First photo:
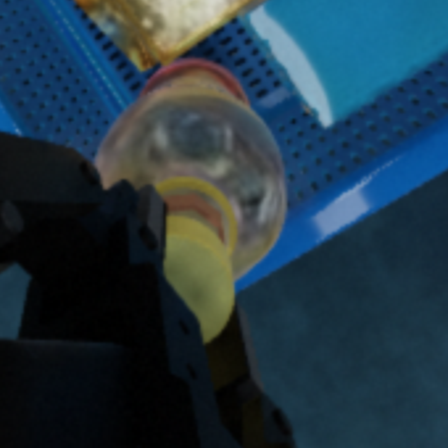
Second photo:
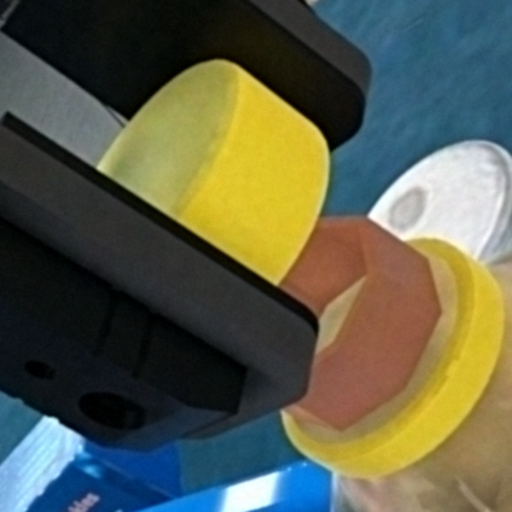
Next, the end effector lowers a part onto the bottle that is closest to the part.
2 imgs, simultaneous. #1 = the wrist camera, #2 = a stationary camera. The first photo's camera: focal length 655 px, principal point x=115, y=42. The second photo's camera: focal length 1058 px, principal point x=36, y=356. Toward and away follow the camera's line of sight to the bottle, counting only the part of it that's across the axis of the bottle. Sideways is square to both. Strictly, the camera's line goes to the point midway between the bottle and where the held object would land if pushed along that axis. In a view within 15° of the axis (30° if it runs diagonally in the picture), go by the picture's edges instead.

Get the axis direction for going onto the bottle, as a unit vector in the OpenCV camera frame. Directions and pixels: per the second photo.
[0.82, 0.45, 0.34]
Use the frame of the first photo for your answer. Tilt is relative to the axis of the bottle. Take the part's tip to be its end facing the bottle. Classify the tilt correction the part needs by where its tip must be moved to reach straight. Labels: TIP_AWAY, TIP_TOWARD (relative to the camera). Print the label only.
TIP_AWAY
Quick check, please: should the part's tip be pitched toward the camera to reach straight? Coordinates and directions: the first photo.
No
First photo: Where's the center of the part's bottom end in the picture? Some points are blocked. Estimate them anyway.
x=174, y=269
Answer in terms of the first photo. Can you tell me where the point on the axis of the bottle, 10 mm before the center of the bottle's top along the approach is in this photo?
x=182, y=260
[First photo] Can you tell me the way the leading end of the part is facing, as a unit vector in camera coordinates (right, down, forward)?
[0.13, -0.11, 0.99]
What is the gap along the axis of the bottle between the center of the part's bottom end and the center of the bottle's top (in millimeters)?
12 mm
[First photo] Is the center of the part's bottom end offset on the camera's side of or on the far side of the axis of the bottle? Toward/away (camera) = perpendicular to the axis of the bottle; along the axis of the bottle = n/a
far side
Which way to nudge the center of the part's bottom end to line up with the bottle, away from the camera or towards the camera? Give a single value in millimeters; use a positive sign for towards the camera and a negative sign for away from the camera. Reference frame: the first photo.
2
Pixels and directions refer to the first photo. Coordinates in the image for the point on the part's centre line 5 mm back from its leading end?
x=173, y=278
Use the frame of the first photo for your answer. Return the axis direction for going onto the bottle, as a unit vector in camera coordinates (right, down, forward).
[0.13, -0.08, 0.99]
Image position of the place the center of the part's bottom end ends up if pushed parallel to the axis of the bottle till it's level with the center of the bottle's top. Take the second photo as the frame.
x=315, y=294
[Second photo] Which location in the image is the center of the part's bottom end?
x=234, y=242
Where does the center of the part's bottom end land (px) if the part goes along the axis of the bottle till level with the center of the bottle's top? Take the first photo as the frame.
x=175, y=250
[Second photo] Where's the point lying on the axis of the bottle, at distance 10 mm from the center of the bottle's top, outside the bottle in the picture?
x=232, y=259
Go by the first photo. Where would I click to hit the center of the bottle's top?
x=183, y=246
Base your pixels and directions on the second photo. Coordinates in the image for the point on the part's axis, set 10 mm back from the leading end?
x=164, y=193
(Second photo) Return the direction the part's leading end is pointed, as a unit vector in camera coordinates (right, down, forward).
[0.81, 0.48, 0.34]
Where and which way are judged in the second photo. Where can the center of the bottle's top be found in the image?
x=298, y=301
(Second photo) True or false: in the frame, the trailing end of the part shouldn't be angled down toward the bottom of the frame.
False
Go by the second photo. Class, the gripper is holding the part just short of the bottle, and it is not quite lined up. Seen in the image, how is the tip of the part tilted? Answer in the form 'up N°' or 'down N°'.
down 1.9°
